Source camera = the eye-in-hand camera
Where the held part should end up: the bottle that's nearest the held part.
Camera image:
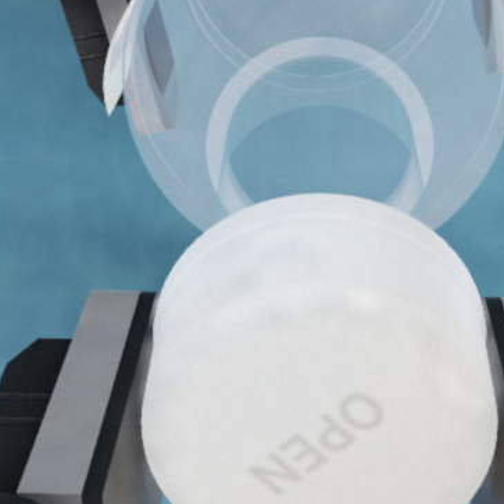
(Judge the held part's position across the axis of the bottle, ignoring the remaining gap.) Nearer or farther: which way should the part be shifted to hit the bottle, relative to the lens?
Nearer
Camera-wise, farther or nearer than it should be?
Farther
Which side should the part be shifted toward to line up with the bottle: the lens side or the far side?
the lens side
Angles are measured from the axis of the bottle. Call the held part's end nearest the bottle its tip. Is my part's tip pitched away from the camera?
No.
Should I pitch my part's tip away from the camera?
Yes.
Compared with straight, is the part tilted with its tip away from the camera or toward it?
It's tilted with its tip toward the camera.
